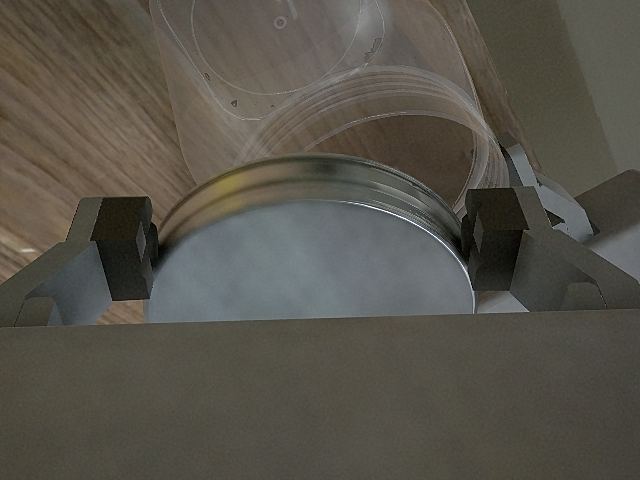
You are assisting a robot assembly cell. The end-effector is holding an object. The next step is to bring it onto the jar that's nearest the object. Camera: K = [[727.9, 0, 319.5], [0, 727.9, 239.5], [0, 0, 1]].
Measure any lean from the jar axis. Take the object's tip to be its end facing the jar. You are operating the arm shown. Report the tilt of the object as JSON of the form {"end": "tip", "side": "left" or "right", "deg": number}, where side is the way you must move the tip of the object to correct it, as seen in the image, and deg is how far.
{"end": "tip", "side": "left", "deg": 13}
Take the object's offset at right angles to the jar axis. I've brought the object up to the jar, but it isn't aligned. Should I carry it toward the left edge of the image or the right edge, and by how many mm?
The right edge, 23 mm
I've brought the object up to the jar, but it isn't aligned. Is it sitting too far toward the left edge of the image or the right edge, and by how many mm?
The left edge, 23 mm
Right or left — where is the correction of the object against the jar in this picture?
Right
